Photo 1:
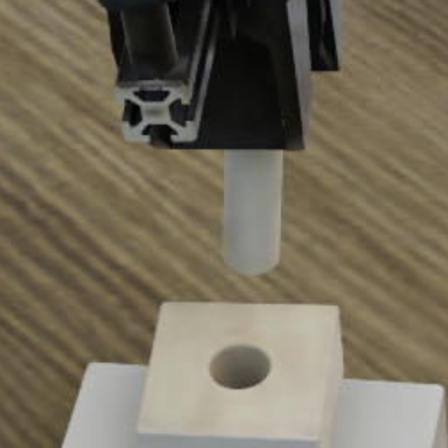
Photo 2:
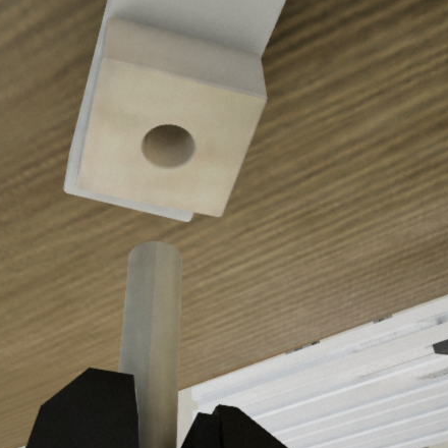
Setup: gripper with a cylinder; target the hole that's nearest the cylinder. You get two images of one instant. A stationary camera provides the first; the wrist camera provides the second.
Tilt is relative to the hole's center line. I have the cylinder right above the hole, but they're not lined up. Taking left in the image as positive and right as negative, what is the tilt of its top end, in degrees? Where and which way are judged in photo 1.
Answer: -5°
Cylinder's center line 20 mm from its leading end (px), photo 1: [253, 161]

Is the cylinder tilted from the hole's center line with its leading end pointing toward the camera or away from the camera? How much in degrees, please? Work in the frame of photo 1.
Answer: Away, 1 degree

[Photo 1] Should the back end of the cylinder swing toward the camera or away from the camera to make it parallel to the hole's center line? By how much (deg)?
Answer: Away, 1 degree
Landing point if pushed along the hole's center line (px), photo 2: [158, 162]

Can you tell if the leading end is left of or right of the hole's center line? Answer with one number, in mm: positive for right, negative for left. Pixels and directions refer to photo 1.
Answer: 3.5

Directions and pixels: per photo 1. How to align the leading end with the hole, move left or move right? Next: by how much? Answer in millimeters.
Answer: Left, 3.5 mm
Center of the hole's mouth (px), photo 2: [168, 147]

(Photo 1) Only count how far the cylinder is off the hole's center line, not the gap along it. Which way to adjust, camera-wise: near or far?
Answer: Far.
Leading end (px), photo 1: [251, 255]
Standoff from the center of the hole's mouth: 25.5 mm
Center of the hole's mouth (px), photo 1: [239, 366]
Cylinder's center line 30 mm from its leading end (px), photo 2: [145, 426]
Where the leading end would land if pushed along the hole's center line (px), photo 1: [262, 371]
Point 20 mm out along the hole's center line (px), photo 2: [167, 220]
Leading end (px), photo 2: [155, 258]
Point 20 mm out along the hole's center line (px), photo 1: [230, 275]
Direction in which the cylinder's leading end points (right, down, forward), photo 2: [0.04, -0.79, 0.61]

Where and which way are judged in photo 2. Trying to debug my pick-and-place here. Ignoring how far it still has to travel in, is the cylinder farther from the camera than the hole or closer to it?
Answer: Farther

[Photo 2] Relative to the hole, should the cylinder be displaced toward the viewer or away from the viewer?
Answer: Toward the viewer
